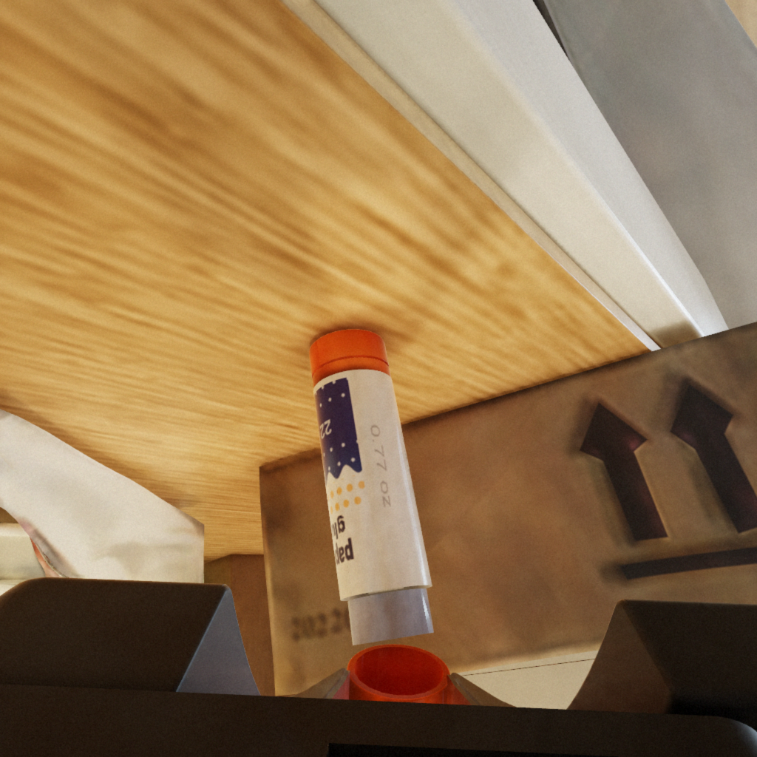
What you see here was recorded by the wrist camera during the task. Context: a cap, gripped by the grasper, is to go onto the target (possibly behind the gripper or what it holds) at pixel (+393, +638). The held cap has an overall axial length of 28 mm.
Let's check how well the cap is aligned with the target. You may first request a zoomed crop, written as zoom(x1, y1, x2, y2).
zoom(300, 570, 480, 750)
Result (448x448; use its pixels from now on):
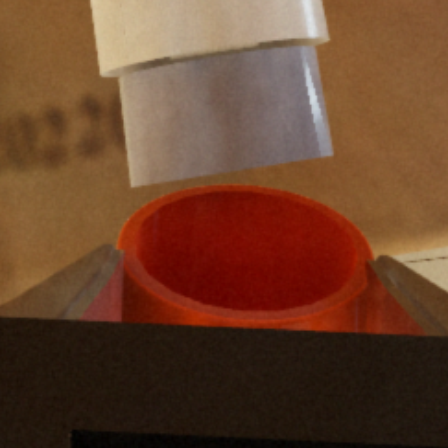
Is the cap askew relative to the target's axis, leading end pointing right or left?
Right
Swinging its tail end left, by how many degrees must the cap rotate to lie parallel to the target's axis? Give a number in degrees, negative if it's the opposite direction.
-10.8
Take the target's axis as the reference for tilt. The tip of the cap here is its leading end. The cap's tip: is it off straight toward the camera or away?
Toward, by 26.5°.
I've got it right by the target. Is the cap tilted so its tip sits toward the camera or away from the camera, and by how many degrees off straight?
Tip toward the camera, 26.5°
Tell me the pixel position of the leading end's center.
x=245, y=246
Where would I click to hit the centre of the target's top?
x=232, y=171
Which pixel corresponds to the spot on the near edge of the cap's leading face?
x=243, y=322
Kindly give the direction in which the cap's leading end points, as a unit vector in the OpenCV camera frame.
[0.05, -1.00, -0.02]
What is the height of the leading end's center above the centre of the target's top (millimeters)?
7 mm
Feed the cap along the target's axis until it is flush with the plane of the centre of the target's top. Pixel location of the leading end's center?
x=234, y=170
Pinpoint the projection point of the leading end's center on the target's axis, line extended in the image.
x=243, y=246
